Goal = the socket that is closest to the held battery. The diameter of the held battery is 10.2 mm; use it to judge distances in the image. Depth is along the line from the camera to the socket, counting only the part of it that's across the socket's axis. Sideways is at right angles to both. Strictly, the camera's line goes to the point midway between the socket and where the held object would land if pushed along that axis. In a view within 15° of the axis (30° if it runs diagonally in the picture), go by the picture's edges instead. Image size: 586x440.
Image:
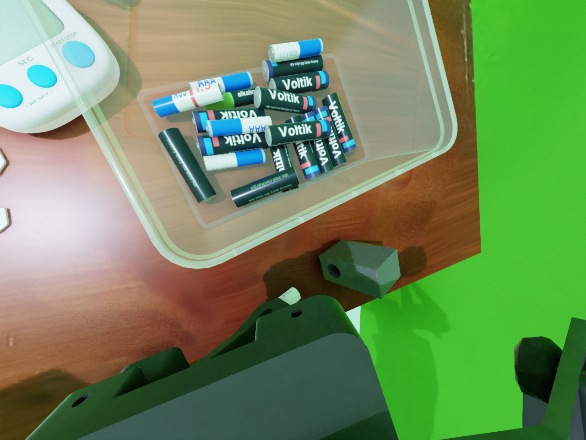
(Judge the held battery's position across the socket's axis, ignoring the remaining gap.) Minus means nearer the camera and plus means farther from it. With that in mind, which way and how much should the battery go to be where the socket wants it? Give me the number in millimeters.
-6 mm
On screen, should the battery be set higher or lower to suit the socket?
lower
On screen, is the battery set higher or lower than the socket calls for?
higher
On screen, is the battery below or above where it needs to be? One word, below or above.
above
